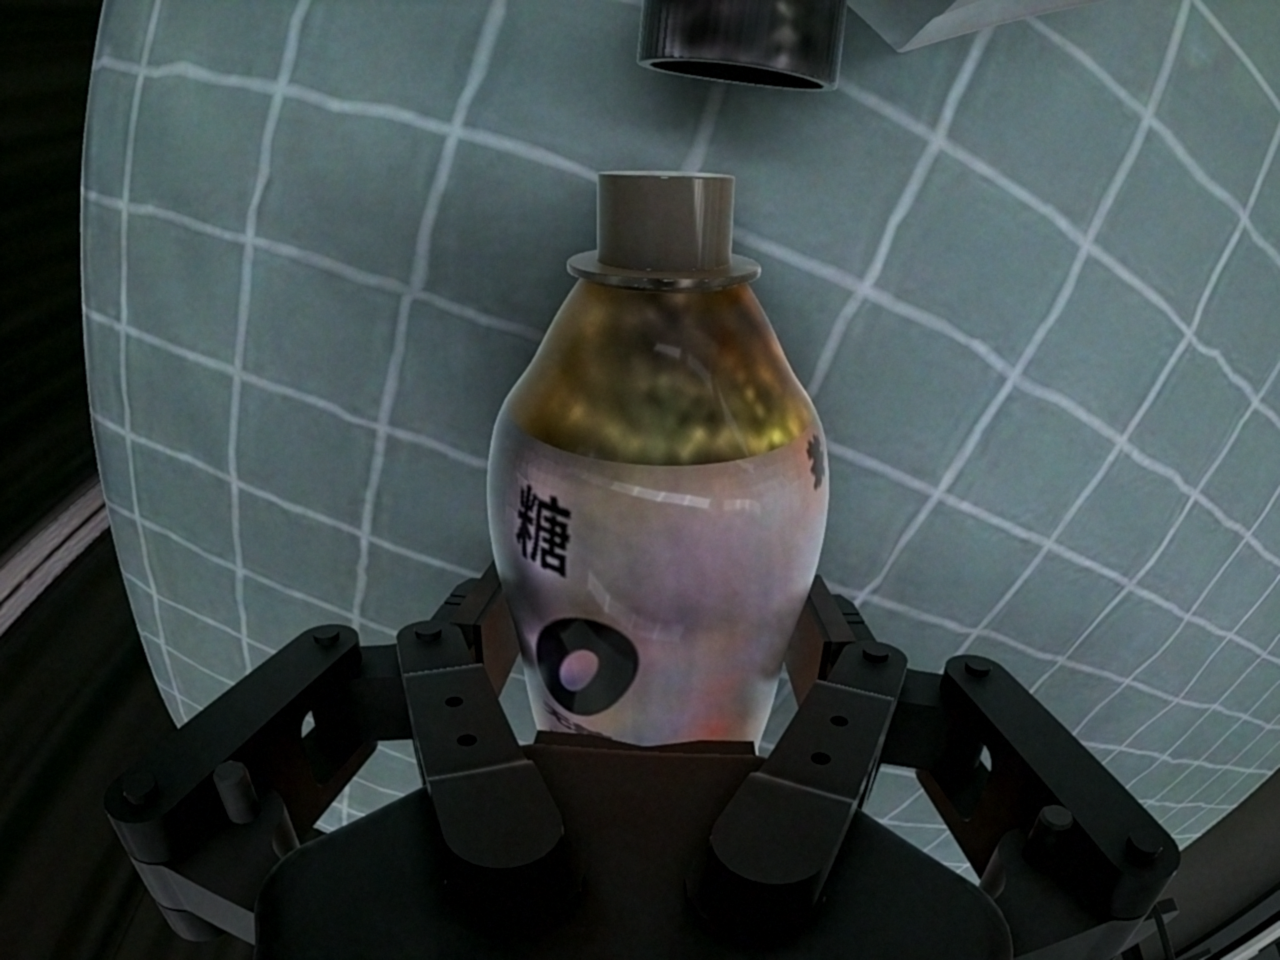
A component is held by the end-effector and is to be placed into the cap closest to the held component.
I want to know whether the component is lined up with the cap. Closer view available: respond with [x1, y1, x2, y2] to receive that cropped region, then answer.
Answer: [330, 0, 1020, 690]
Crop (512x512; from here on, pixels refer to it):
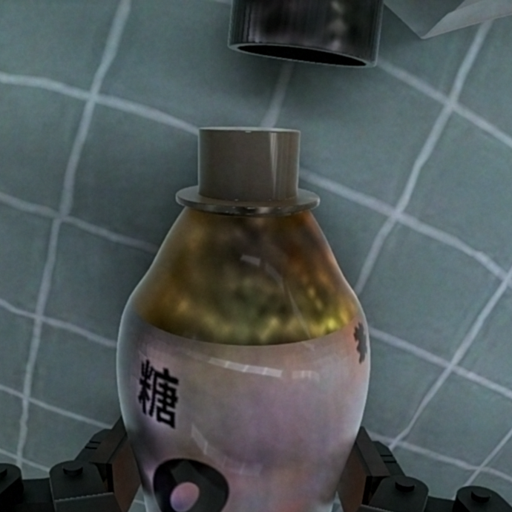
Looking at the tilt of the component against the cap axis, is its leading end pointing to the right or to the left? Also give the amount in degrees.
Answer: left, 4°
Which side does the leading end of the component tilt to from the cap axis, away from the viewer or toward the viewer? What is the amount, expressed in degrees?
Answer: away, 1°
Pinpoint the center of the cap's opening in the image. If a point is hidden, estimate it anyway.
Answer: [301, 54]
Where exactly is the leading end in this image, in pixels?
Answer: [249, 128]
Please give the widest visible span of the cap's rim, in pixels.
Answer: 130 px
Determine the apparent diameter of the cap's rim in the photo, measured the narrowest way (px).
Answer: 13 px
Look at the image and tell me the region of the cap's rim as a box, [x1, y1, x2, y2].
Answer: [237, 44, 366, 65]
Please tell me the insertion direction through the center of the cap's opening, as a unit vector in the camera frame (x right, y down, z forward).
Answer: [0.08, -0.85, -0.52]
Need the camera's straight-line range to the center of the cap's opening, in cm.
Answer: 10.7 cm
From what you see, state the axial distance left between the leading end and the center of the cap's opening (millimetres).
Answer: 18 mm
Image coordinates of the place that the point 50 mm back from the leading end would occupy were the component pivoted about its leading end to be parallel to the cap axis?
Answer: [230, 329]
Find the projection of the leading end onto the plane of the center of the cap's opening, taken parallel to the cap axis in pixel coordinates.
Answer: [256, 49]
